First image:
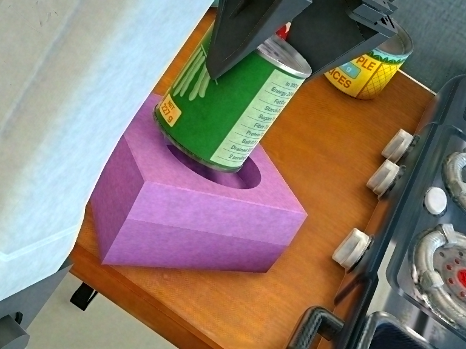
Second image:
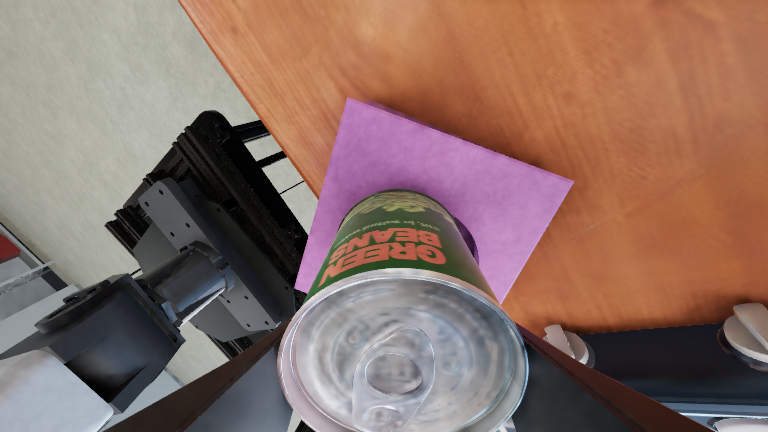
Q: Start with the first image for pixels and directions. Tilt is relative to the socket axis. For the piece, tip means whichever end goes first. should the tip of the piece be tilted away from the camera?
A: yes

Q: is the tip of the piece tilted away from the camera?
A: no

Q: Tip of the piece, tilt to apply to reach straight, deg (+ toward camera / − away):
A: -3°

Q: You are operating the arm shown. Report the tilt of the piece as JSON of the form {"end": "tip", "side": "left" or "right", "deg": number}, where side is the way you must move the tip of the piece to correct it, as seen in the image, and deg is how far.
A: {"end": "tip", "side": "right", "deg": 7}

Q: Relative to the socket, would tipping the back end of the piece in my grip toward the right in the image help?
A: No

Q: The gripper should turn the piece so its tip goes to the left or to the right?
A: So the tip goes to the right.

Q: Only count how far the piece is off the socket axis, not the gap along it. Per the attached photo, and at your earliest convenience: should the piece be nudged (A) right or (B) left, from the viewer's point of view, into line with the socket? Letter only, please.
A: A

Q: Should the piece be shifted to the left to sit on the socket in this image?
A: No
